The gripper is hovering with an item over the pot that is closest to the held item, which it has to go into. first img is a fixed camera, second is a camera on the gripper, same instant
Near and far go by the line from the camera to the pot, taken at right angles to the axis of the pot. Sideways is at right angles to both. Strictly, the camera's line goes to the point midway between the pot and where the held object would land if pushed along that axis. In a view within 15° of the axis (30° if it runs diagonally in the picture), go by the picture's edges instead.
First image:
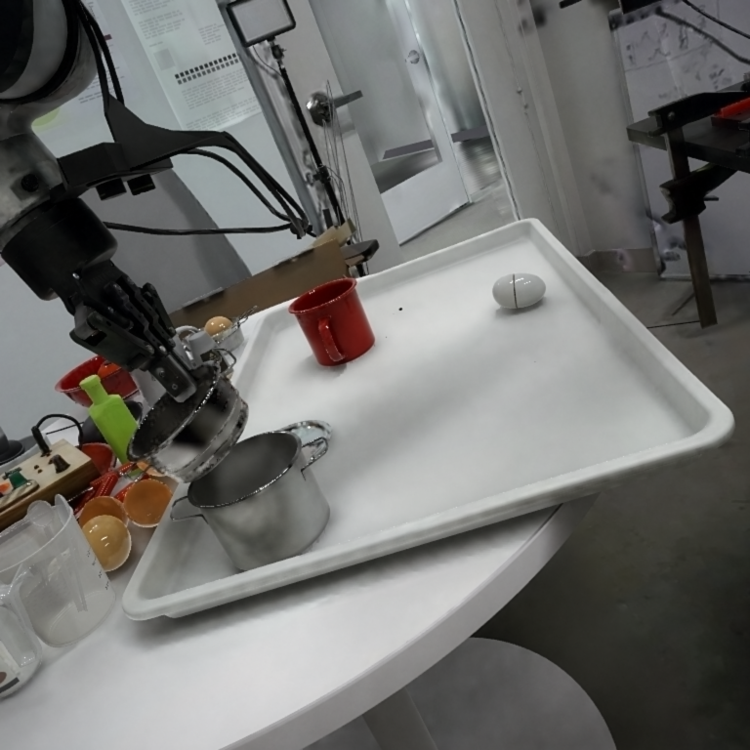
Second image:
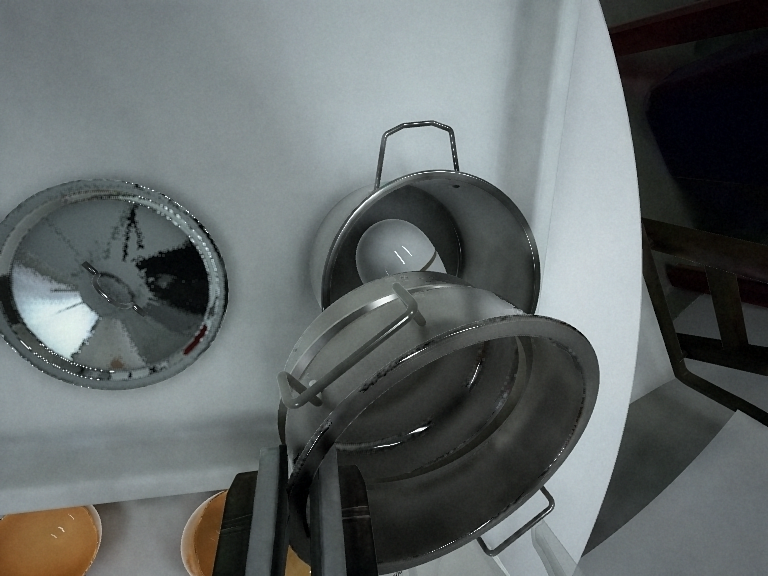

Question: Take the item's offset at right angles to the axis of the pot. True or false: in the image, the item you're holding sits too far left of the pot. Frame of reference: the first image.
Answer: True

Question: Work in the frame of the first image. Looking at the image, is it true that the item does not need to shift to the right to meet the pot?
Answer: No

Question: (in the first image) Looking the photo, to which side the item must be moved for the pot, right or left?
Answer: Right

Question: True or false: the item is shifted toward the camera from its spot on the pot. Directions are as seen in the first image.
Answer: False

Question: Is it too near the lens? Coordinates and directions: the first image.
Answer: No

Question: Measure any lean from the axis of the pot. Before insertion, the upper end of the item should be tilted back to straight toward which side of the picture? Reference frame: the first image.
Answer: Right
